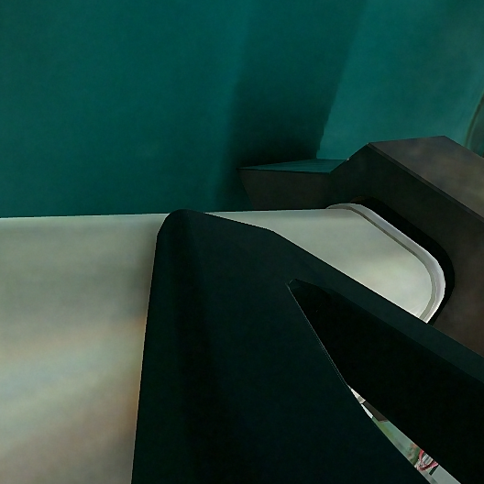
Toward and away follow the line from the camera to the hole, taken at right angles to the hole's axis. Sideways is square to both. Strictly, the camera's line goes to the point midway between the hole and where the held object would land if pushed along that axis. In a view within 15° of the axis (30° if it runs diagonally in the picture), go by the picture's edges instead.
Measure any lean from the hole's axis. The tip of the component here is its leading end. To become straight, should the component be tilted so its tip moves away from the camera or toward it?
It should be tilted so its tip moves toward the camera.

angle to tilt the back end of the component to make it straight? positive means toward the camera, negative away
-17°

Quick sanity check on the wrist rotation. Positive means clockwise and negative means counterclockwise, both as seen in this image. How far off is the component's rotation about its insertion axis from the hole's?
2°
